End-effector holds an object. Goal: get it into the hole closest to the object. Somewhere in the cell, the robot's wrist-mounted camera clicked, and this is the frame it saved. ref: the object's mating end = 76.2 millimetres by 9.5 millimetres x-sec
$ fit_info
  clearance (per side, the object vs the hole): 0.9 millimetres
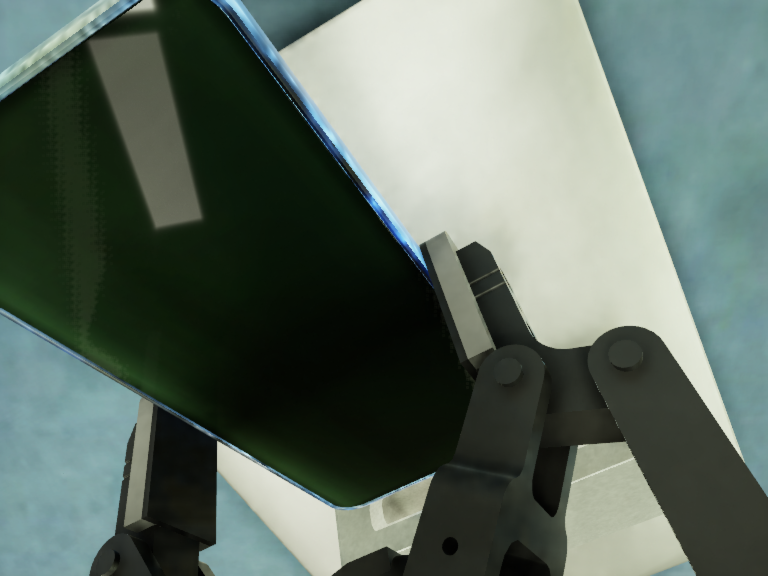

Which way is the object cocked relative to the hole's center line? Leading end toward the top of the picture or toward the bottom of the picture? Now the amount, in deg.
Up, 2.6°
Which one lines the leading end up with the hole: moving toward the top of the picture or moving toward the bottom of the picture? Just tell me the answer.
Up
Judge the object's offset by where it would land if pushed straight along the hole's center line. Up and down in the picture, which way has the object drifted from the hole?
Down
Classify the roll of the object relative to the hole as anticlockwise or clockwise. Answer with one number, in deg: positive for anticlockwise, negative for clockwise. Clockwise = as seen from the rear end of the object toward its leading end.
0.0
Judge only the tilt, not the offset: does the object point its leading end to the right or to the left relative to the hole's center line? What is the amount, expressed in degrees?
Right, 1.8°
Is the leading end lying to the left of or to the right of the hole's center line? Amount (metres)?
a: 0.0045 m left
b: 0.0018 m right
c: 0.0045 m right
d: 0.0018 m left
a
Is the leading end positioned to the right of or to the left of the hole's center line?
Left
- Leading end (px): (438, 462)
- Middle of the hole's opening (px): (474, 473)
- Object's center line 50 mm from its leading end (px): (364, 398)
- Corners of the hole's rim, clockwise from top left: (380, 497), (566, 419), (579, 445), (385, 525)
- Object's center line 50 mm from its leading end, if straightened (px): (369, 390)
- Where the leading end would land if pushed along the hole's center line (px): (464, 491)
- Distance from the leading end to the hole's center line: 0.0076 m
